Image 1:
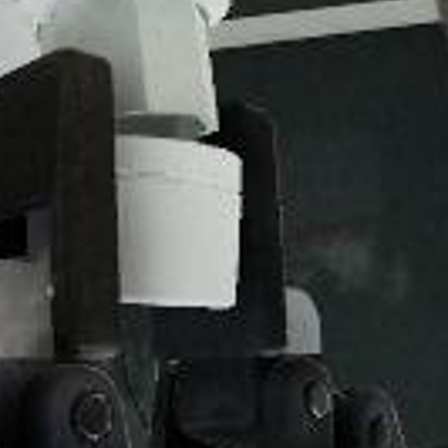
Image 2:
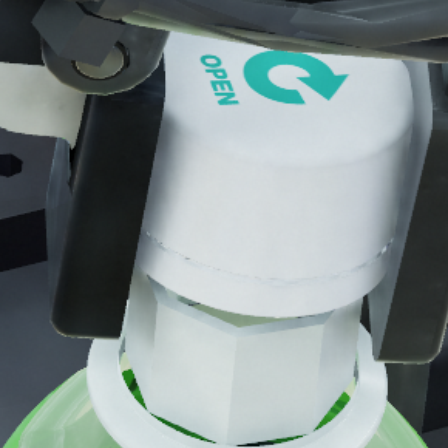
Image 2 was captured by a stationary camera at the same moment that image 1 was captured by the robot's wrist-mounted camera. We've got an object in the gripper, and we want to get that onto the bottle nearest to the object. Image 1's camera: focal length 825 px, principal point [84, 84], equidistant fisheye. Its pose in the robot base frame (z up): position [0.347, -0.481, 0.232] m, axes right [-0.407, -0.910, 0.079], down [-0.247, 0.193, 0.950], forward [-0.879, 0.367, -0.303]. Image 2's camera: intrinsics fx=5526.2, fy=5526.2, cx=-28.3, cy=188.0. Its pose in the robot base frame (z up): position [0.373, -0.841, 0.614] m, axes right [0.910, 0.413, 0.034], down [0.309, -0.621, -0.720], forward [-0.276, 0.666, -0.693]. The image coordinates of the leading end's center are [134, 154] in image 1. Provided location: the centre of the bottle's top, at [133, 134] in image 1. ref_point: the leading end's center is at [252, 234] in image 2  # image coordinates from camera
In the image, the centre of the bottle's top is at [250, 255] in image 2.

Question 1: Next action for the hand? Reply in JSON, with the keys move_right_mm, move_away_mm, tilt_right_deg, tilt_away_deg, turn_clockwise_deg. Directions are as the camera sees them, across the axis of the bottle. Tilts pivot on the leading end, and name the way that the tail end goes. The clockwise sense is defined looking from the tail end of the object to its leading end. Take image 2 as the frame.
{"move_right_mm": 0.0, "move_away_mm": -0.2, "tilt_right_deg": -3, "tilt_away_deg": -8, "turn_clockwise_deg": 0}
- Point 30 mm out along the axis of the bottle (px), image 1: [153, 348]
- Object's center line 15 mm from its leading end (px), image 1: [128, 261]
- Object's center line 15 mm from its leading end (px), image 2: [272, 119]
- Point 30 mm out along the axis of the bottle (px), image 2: [270, 46]
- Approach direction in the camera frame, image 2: [-0.03, 0.72, 0.69]
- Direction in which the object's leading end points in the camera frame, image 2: [-0.11, 0.80, 0.59]
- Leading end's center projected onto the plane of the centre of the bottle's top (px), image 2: [250, 254]
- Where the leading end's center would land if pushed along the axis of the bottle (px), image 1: [132, 135]
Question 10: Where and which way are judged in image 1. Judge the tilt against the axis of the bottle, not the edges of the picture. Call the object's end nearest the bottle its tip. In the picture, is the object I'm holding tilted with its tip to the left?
No
